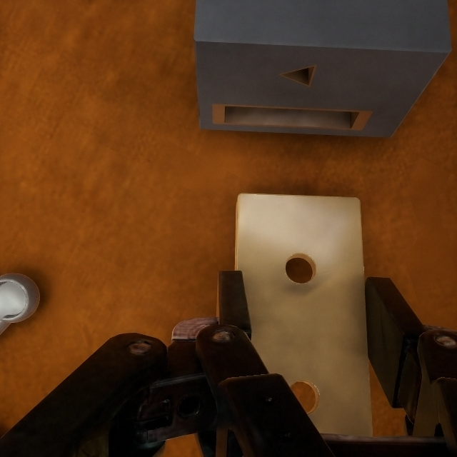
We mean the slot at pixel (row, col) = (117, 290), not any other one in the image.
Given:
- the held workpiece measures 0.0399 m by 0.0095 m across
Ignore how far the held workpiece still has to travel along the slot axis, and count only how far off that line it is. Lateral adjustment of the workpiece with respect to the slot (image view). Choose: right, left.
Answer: Left
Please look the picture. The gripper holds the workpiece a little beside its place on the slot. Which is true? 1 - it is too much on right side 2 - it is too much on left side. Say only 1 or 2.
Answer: 1
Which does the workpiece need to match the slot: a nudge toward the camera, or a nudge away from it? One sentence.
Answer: It needs a nudge toward the camera.
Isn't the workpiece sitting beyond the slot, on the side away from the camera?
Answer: Yes
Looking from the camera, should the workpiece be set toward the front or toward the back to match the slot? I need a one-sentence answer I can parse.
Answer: It should be set toward the front.
